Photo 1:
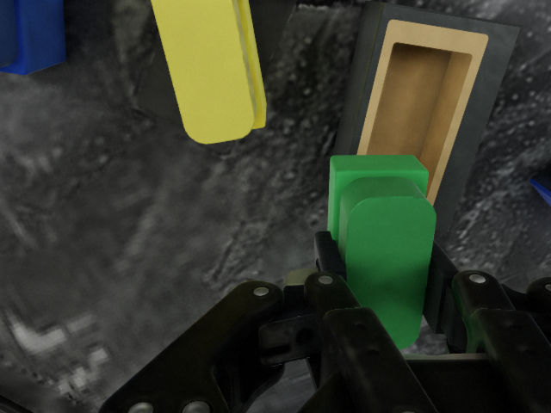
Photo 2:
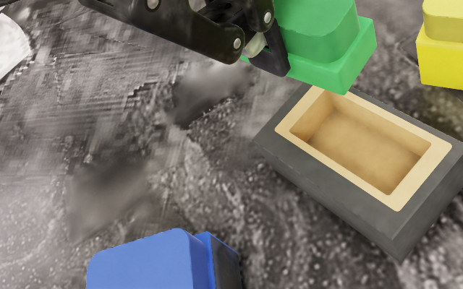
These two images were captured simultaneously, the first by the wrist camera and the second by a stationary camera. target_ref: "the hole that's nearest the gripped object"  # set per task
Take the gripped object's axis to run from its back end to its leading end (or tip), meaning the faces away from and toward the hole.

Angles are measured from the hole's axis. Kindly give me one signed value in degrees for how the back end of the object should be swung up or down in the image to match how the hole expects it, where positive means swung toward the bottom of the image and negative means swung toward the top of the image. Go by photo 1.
+2°

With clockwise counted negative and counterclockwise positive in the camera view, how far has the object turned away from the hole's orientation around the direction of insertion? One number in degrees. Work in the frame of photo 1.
+9°

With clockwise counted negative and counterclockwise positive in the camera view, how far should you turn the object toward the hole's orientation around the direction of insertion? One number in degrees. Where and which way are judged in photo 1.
-9°

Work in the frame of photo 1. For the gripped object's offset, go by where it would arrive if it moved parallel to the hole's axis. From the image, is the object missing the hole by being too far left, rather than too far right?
Yes

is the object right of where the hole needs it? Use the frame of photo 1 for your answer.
no

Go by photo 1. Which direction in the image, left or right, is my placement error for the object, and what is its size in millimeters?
Left, 20.8 mm

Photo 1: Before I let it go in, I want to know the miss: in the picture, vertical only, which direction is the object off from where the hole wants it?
Down

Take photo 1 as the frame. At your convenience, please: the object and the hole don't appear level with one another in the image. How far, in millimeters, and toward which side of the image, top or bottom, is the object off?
Toward the bottom, 34.5 mm
